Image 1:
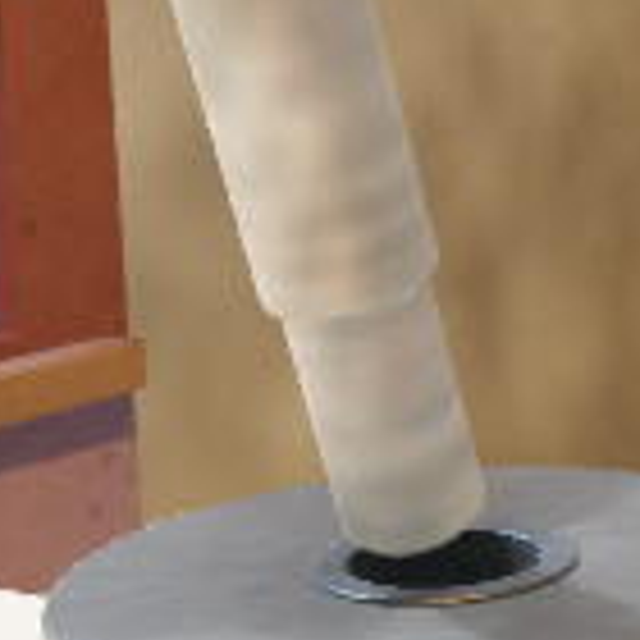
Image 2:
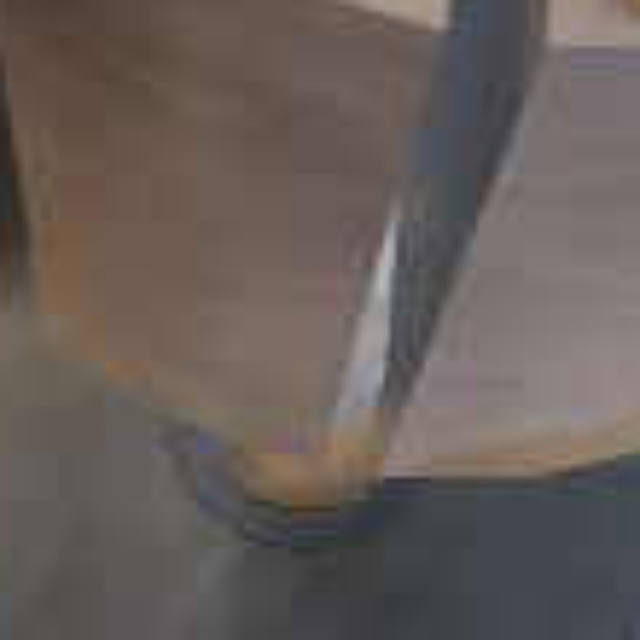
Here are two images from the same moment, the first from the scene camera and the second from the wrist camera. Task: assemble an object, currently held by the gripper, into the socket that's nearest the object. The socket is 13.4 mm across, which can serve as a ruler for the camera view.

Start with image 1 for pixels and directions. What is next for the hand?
Swing the object's back end 11.0 degrees right and 15.3 degrees farther from the camera, pivoting on its leading end. Shift the object 1.7 mm right and 2.6 mm farther from the camera. Then guide it straight in.
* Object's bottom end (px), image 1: (418, 521)
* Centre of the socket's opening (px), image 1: (444, 557)
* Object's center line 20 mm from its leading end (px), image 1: (346, 263)
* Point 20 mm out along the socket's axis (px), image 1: (430, 276)
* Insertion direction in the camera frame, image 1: [0.05, 1.00, 0.06]
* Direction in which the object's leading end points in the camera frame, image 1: [0.22, 0.92, 0.33]
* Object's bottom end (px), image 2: (308, 364)
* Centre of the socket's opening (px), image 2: (302, 406)
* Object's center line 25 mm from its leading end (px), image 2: (331, 260)
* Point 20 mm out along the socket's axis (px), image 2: (302, 441)
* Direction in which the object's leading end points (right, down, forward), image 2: [-0.01, 0.48, 0.88]
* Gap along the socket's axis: 3.4 mm
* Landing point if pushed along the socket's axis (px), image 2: (307, 360)
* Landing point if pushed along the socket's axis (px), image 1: (420, 570)
